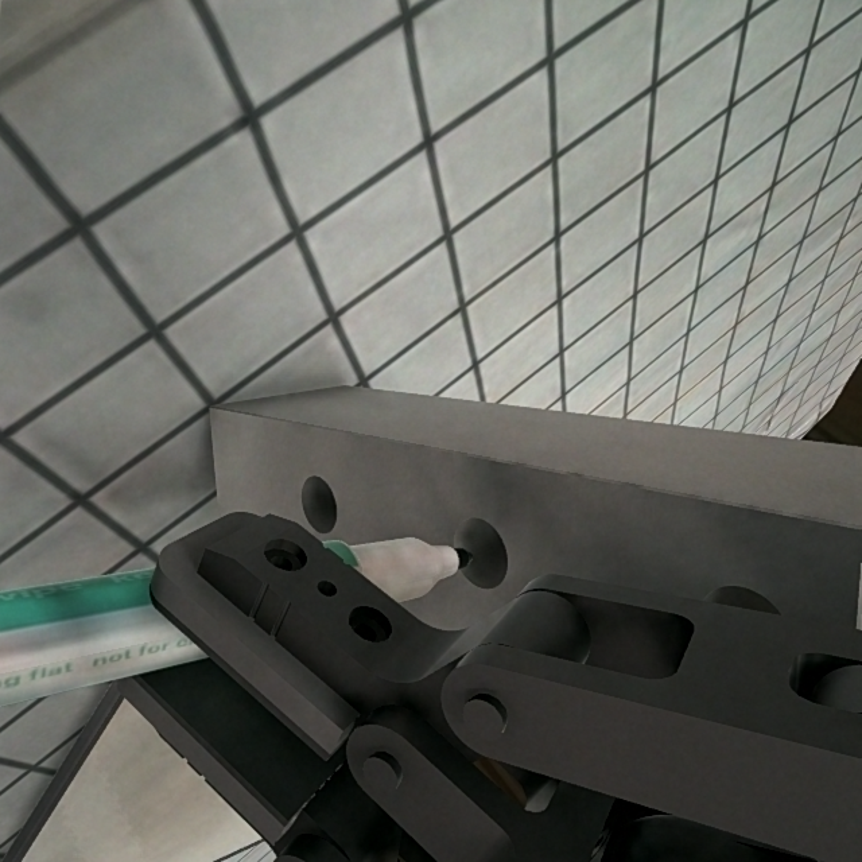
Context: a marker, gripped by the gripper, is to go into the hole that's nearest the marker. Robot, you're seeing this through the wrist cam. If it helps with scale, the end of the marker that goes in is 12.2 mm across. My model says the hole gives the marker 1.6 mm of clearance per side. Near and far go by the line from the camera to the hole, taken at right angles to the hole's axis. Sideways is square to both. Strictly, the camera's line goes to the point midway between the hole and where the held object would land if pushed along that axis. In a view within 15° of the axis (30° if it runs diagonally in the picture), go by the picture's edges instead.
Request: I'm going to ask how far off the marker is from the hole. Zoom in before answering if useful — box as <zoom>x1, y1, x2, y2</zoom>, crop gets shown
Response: <zoom>350, 450, 590, 690</zoom>
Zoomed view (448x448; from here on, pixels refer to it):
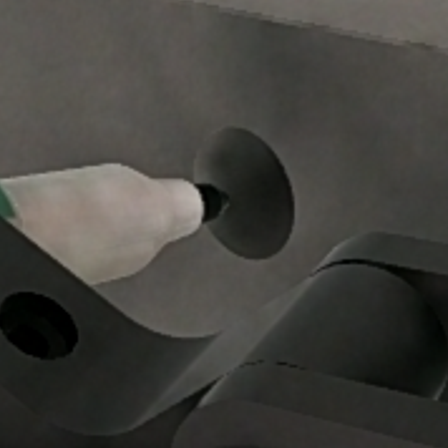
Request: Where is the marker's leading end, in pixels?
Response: [226, 198]
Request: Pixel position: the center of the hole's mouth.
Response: [242, 193]
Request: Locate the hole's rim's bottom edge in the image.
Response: [267, 258]
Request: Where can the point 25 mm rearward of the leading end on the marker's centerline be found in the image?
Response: [57, 231]
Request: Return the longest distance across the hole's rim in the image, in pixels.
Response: 138 px
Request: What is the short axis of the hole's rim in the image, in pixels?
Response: 94 px
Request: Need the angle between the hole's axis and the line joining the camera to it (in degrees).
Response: 46°
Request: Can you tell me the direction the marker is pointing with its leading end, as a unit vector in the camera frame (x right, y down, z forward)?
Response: [0.73, -0.03, 0.68]
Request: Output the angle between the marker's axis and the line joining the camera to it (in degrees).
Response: 45°
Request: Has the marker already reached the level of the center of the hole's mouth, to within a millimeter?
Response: Yes
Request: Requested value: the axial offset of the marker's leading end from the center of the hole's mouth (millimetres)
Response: 0.4 mm
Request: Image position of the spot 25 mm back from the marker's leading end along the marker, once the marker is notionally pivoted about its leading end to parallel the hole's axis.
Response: [61, 263]
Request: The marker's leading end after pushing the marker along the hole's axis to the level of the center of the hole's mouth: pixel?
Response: [228, 197]
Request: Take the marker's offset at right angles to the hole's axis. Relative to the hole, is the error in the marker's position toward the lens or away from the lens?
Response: Away from the lens
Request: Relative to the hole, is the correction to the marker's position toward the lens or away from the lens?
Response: Toward the lens
